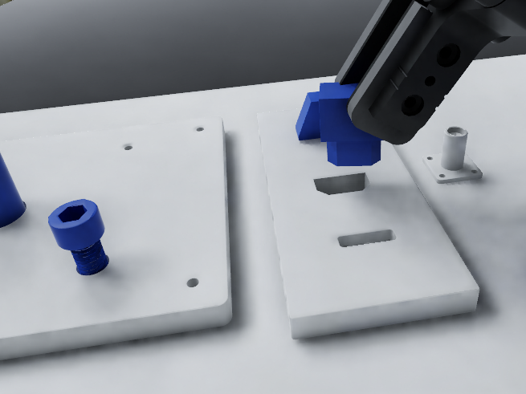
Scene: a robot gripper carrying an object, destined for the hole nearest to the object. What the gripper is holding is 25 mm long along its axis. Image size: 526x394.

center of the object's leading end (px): [353, 158]
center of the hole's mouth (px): [342, 183]
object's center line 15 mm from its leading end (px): [353, 119]
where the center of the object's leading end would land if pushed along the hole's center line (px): [353, 182]
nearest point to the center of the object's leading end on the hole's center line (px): [342, 160]
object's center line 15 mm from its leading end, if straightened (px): [354, 119]

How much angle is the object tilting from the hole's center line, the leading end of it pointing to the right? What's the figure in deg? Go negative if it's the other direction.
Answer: 1

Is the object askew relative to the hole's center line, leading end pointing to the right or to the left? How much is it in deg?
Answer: 1 degree right

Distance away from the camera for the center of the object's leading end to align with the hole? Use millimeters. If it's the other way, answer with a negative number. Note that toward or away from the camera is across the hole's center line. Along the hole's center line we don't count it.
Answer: -1.1

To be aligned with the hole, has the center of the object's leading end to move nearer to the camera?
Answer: yes

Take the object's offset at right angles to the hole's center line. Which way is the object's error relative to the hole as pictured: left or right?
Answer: Right

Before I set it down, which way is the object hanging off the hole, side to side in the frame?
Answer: Right

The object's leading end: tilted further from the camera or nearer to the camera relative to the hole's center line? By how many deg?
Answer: 0 degrees
